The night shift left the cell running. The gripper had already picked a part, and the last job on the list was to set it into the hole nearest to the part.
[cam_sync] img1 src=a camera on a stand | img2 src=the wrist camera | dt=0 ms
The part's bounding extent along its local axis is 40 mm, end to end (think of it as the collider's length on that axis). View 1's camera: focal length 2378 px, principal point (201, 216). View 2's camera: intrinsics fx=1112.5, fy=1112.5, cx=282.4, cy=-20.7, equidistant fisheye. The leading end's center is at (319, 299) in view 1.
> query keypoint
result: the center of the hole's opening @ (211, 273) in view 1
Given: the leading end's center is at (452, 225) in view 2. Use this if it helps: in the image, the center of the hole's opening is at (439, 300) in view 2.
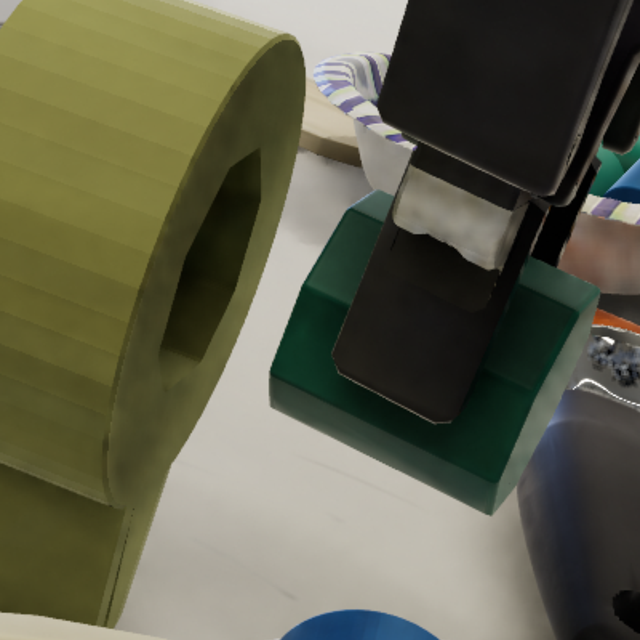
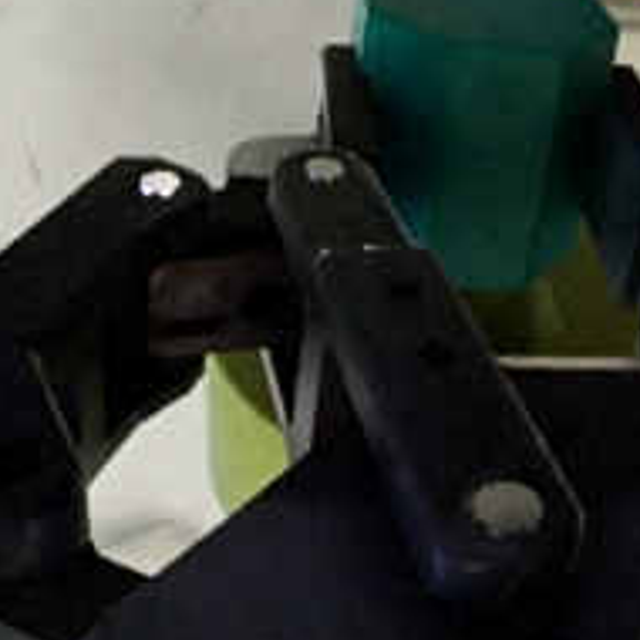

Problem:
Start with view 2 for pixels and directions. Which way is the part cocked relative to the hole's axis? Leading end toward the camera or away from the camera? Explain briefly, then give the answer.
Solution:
If it were straight, the part would be seen about 53° from end-on
It's seen about 58° from end-on
Its tail end leans 58 - 53 = 5° away from the camera, so its leading end points toward the camera
Final answer: toward
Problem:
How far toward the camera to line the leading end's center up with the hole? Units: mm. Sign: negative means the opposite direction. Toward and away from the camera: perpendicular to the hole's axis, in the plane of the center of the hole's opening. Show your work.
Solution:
View 2: leading end at (452, 225), hole at (439, 300)
View 1: leading end at (319, 299), hole at (211, 273)
Let g be the gap along the axis, d the offset away from view 2's camera, and s the offset to the right in view 2
s ≈ 0.3 mm
In view 2 it looks 12.5 mm out along the axis: 0.76 g + 0.65 d = 12.5
In view 1 it looks -2.1 mm across the axis (down is positive): 0.99 d + 0.12 s = -2.1
Solving: g = 18.3 mm, d = -2.2 mm
Final answer: -2.2
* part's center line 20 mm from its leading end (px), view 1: (431, 352)
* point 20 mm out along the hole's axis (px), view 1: (325, 316)
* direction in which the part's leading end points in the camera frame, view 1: [-0.88, -0.41, 0.24]
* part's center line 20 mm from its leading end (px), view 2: (470, 116)
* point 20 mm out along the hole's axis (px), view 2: (452, 208)
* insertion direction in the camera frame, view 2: [-0.03, 0.91, 0.42]
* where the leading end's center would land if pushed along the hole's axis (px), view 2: (440, 308)
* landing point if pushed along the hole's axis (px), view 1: (215, 261)
